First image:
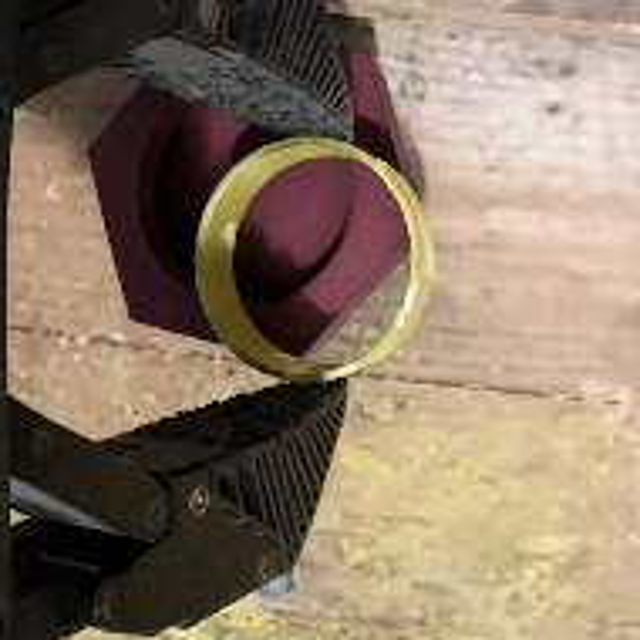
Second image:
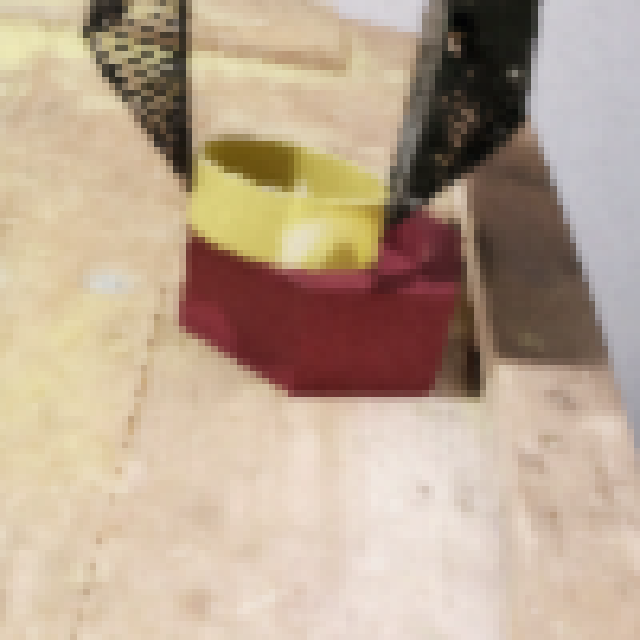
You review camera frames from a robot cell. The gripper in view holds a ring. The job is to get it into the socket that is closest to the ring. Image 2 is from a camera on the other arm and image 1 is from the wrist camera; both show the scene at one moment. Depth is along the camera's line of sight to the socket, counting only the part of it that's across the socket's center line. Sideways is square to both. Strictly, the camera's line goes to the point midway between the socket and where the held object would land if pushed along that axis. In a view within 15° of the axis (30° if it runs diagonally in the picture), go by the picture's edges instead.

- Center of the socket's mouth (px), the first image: (242, 187)
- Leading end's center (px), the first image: (327, 259)
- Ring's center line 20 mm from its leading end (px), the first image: (303, 259)
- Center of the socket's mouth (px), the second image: (333, 225)
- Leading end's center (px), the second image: (282, 234)
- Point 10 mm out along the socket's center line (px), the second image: (338, 195)
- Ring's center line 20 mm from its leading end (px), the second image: (293, 168)
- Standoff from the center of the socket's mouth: 4.5 mm
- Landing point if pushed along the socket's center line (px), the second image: (280, 249)
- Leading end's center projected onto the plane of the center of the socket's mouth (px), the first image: (330, 259)
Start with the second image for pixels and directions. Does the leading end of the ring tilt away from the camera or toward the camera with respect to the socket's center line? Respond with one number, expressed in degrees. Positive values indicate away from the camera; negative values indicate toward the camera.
-4
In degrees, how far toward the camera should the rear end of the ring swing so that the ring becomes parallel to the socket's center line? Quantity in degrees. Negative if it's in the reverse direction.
4
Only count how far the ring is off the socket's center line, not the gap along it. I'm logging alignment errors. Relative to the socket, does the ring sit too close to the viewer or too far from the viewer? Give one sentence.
It sits too close to the viewer.
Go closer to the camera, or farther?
Farther.
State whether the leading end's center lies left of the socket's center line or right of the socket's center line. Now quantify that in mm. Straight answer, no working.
Left, 13.5 mm
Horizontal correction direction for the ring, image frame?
right
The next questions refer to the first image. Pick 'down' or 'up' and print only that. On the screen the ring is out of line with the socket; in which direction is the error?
down
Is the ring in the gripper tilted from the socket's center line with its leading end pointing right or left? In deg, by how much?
Right, 4 degrees
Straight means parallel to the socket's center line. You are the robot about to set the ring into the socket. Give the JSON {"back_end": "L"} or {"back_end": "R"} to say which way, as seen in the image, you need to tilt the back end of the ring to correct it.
{"back_end": "R"}
